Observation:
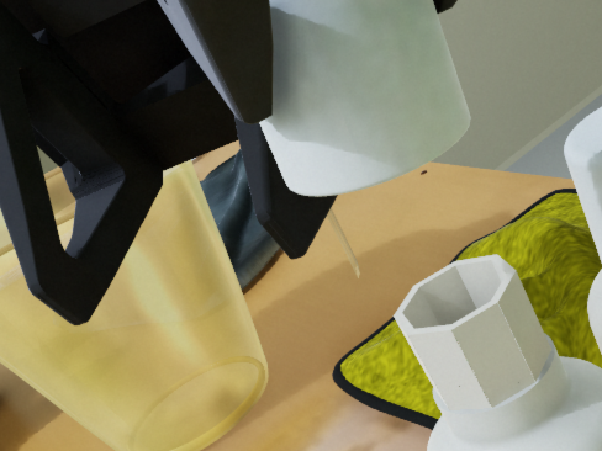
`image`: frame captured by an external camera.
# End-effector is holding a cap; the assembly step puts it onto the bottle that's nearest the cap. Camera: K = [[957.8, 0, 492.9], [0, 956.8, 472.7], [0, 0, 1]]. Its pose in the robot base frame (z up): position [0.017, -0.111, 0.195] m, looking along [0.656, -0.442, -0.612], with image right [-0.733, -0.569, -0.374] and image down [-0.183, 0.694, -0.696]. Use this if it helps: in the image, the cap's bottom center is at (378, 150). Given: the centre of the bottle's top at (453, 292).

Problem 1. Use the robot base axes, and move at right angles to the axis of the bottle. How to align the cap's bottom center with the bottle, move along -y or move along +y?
-y

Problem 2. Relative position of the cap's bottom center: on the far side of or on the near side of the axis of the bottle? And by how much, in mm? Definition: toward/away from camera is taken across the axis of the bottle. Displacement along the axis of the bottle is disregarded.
near side, 5.9 mm

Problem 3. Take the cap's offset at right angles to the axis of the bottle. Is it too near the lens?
Yes

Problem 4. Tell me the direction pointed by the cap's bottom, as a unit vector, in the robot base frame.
[0.05, 0.09, -0.99]

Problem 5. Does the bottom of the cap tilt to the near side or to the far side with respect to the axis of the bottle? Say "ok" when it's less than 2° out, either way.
ok

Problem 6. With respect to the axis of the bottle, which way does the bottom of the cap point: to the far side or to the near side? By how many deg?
near side, 1°

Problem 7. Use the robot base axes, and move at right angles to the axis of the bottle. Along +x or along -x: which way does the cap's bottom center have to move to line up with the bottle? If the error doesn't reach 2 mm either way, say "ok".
+x

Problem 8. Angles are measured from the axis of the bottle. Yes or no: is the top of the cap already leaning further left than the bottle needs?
no

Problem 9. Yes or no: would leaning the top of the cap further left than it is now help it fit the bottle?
yes

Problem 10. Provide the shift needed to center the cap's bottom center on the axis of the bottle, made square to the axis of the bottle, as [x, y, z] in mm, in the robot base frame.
[4.3, -4.1, 0.0]
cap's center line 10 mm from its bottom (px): (349, 73)
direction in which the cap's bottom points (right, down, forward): [0.29, 0.75, 0.60]

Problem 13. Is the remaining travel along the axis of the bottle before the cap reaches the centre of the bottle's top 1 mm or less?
no
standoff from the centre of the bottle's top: 25.8 mm
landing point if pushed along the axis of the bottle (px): (458, 311)
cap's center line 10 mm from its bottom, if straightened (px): (341, 76)
